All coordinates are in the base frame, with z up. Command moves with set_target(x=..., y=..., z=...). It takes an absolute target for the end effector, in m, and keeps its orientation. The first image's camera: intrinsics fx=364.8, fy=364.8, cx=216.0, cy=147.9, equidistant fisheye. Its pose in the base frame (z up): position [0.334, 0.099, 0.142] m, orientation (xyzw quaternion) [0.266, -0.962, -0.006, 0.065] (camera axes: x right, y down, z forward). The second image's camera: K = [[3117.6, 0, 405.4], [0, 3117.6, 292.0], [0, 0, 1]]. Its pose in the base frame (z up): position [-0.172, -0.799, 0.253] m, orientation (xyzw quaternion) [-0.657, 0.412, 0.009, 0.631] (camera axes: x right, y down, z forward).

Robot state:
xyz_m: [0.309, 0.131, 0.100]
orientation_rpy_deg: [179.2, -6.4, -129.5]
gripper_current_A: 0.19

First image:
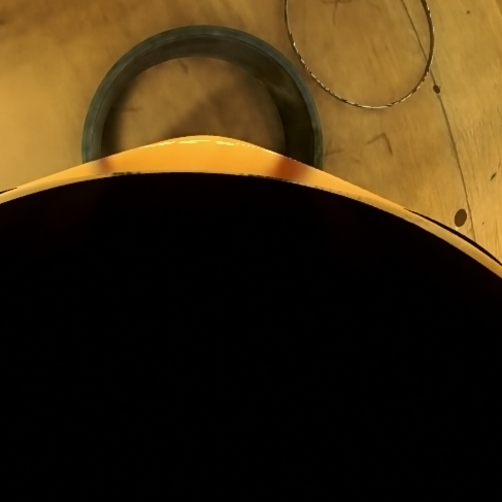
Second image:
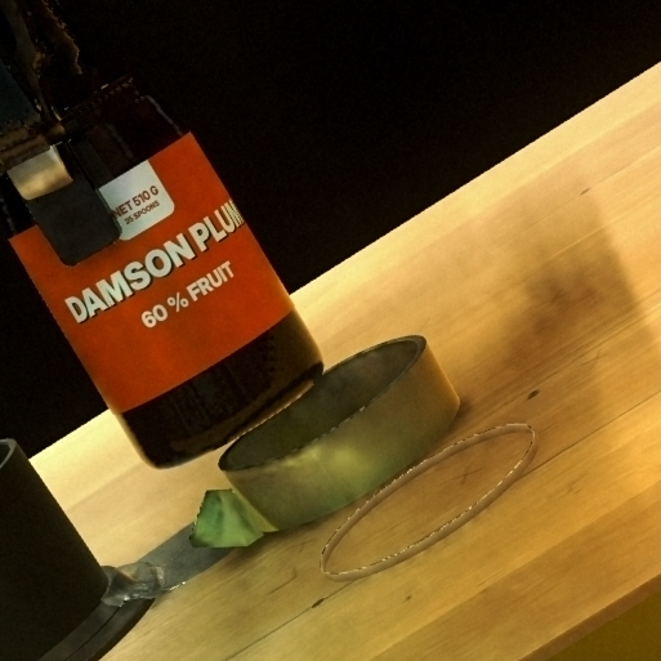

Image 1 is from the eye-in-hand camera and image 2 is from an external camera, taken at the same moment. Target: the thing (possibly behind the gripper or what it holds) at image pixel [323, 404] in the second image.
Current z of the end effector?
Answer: 0.100 m
